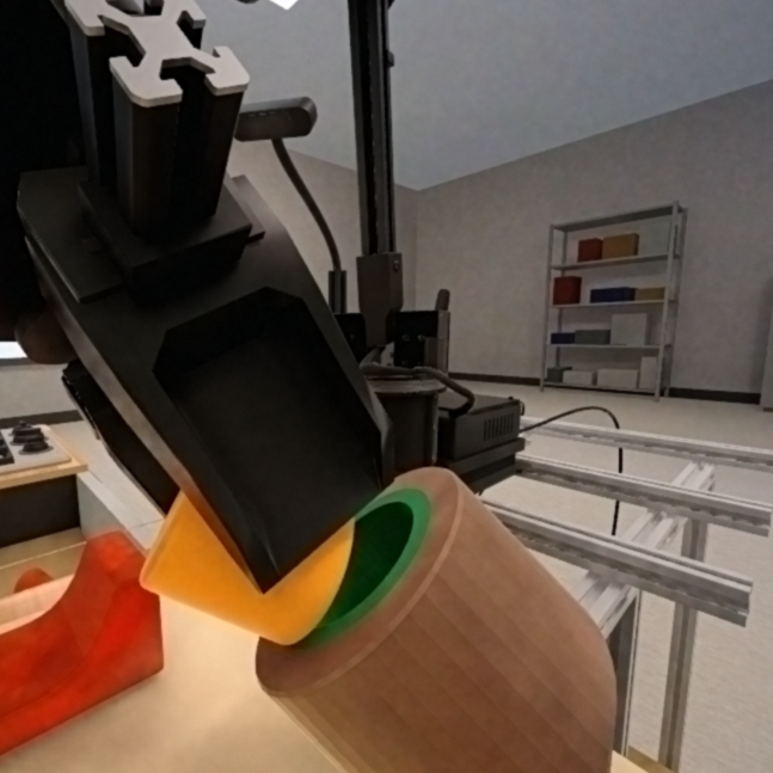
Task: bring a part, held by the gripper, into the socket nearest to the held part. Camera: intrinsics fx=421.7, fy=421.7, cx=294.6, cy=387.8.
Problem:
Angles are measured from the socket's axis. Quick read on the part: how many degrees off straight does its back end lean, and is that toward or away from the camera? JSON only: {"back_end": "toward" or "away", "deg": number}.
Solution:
{"back_end": "toward", "deg": 6}
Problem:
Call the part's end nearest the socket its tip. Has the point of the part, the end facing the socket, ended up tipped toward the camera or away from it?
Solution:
Away from it
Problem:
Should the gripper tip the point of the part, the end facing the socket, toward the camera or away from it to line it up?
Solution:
Toward the camera
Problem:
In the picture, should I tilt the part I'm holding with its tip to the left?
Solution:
Yes
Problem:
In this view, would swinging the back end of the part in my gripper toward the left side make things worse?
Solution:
Yes
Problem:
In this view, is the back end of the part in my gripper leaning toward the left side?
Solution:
Yes
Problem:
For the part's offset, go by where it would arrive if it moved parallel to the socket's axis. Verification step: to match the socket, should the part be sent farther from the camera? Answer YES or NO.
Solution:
YES
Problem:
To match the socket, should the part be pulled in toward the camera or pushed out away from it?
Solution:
Pushed out
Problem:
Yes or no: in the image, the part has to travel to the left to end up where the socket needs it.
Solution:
No
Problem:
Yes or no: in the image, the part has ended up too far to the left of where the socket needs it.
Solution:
Yes
